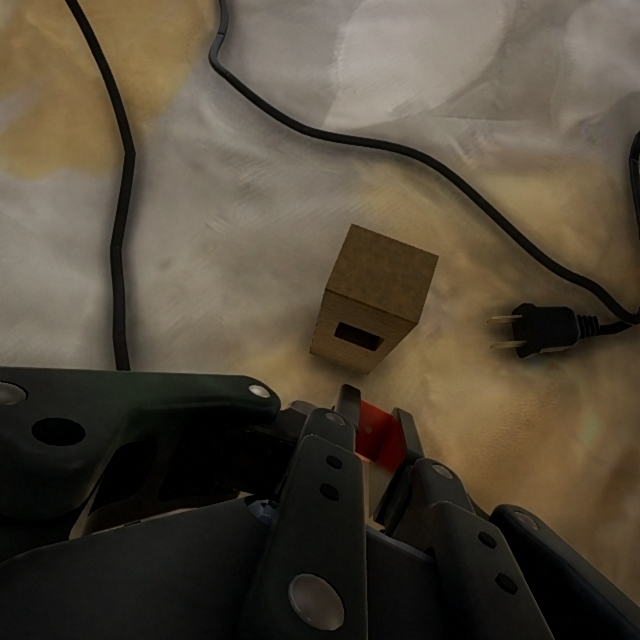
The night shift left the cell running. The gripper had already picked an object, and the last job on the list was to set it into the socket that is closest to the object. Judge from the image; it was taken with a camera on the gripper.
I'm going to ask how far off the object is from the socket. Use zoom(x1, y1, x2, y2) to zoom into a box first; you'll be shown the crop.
zoom(270, 290, 490, 510)
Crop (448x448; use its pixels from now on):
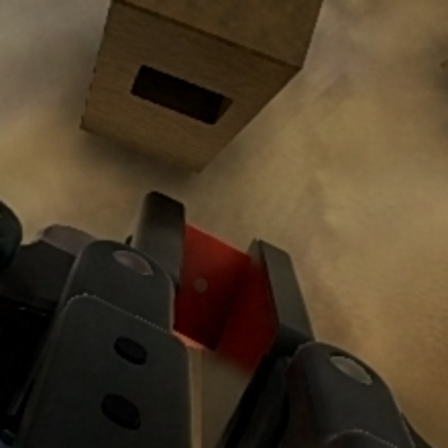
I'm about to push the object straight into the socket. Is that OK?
Not yet. Tilt the object's back end 4° right, pivoting on its leading end. Turn it 11° counterclockwise, as seen from its back end. Shift the object 11.6 mm left and 1.8 mm to the near side. Then push it straight in.
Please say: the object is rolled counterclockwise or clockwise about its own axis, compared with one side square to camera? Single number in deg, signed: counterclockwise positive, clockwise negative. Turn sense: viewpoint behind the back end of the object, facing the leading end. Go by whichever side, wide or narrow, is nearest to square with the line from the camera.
-19
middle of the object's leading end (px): [200, 239]
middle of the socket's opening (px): [179, 96]
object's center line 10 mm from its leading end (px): [178, 295]
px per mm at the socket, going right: 5.6
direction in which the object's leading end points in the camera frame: [0.42, -0.85, 0.34]
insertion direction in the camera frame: [0.35, -0.87, 0.34]
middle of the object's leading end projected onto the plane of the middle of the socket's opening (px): [239, 120]
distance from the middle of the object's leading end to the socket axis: 11.7 mm
